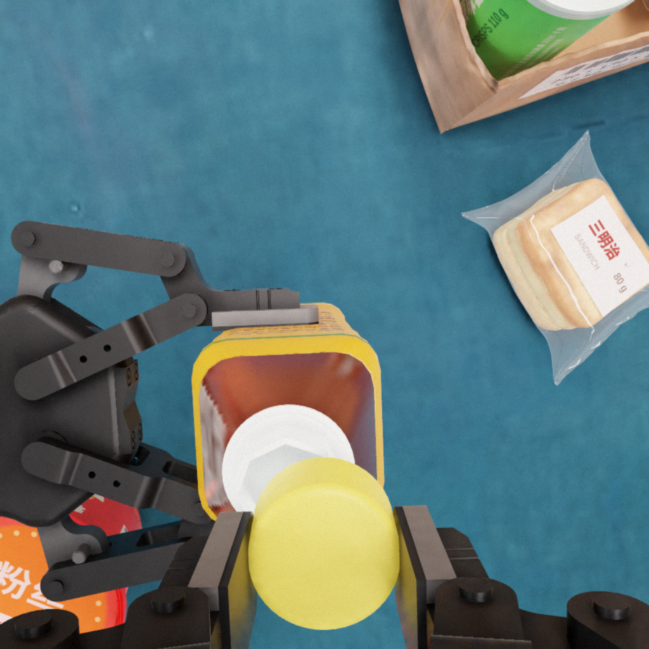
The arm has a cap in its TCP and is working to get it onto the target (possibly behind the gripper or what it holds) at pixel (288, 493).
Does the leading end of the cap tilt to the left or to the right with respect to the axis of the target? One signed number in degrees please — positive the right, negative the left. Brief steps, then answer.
Leading end at (323, 525)
10 mm back along its center line: (324, 544)
If it were straight, that would be at (325, 543)
The difference has a component of 1.2 px to the left
At about 4.85 px/mm, that's 1.2 / 4.85 = 0.2 mm
Its rear end leans asin(0.2 / 10) = 1° that way, so its leading end points to the right
Final answer: 1
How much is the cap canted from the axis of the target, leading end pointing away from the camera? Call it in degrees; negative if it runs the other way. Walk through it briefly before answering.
Leading end at (323, 525)
10 mm back along its center line: (324, 544)
If it were straight, that would be at (325, 543)
The difference has a component of 1.3 px further from the camera
At about 4.68 px/mm, that's 1.3 / 4.68 = 0.3 mm
Its rear end leans asin(0.3 / 10) = 2° that way, so its leading end points nearer to the camera
Final answer: -2
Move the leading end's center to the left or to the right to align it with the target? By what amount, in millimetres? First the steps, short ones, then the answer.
Leading end at (323, 525), target at (288, 493)
Gap along the axis ≈ 3.4 mm
Pushed straight on, it lands at (322, 519)
Its miss has a component of 33.0 px to the right
Scale that way ≈ 4.47 px/mm
Offset = 33.0 / 4.47 = 7.4 mm
Final answer: left, 7.4 mm
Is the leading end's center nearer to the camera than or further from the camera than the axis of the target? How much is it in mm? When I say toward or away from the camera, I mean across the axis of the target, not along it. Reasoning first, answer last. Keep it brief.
Leading end at (323, 525), target at (288, 493)
Gap along the axis ≈ 3.4 mm
Pushed straight on, it lands at (322, 519)
Its miss has a component of 27.6 px further from the camera
Scale that way ≈ 4.33 px/mm
Offset = 27.6 / 4.33 = 6.4 mm
Final answer: further, 6.4 mm
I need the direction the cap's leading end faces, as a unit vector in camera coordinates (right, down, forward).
[-0.02, -0.13, 0.99]
